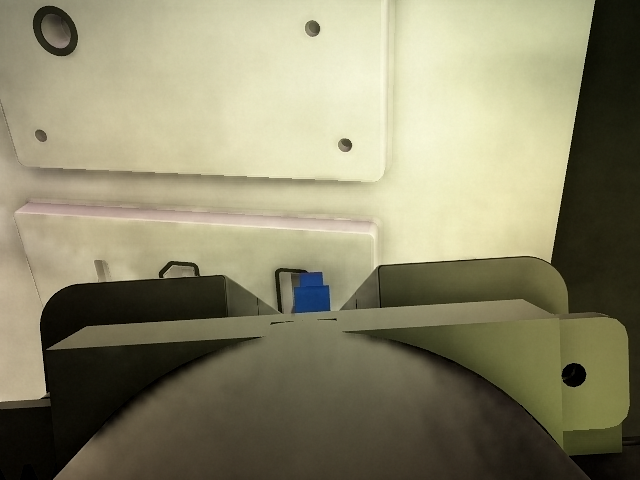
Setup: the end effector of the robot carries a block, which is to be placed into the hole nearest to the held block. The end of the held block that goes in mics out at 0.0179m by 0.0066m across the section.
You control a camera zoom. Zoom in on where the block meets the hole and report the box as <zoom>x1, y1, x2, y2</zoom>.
<zoom>250, 230, 380, 360</zoom>
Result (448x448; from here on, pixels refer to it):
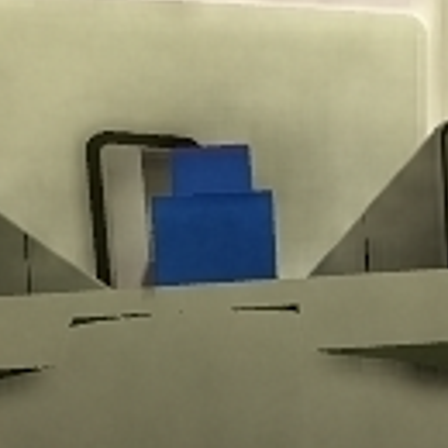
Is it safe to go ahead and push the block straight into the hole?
No. Tilt the block's rear end 13° left and 5° away from the camera, pivoting on its leading end. Move the block 4.8 mm left and 7.0 mm away from the camera. Then slide it straight in.
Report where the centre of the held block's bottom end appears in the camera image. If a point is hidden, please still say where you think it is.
(215, 234)
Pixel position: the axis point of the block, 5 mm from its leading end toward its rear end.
(217, 268)
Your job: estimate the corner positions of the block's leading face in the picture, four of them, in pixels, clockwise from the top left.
(171, 148), (249, 143), (258, 317), (183, 321)
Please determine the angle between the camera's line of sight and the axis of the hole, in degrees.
38
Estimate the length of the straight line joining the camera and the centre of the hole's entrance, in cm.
18.6 cm
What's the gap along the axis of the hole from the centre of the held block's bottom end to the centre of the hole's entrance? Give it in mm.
4.7 mm
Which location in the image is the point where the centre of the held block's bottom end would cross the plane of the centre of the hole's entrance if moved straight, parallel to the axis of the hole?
(227, 204)
